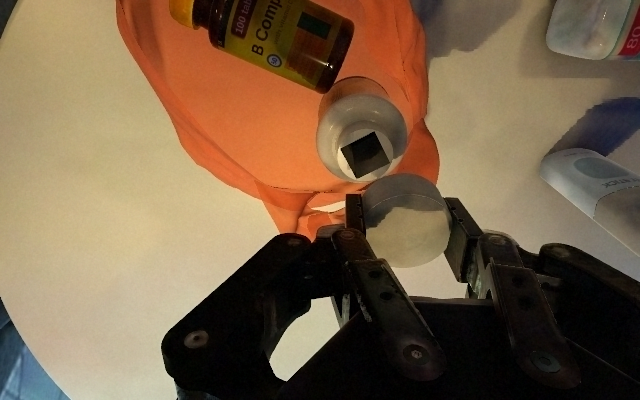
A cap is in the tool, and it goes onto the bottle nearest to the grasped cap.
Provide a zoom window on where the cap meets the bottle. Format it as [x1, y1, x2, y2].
[290, 70, 490, 270]
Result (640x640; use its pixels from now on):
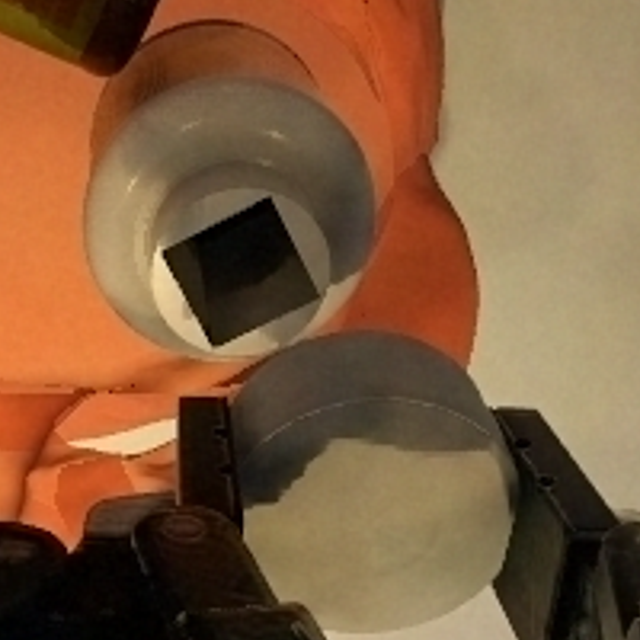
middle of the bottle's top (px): (240, 275)
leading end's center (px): (353, 445)
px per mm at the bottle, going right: 5.8
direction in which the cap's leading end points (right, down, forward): [0.06, -0.54, 0.84]
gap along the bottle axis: 42.2 mm
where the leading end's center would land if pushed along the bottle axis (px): (310, 327)
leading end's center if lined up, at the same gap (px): (268, 383)

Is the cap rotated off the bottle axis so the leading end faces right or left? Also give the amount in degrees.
right, 4°

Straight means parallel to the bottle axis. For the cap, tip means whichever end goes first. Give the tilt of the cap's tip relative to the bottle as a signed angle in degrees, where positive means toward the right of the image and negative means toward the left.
+4°

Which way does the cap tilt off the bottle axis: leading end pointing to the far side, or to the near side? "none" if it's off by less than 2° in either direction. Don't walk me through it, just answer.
near side

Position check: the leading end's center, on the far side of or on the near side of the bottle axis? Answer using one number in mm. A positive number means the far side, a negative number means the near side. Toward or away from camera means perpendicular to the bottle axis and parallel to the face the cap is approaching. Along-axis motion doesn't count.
+13.7
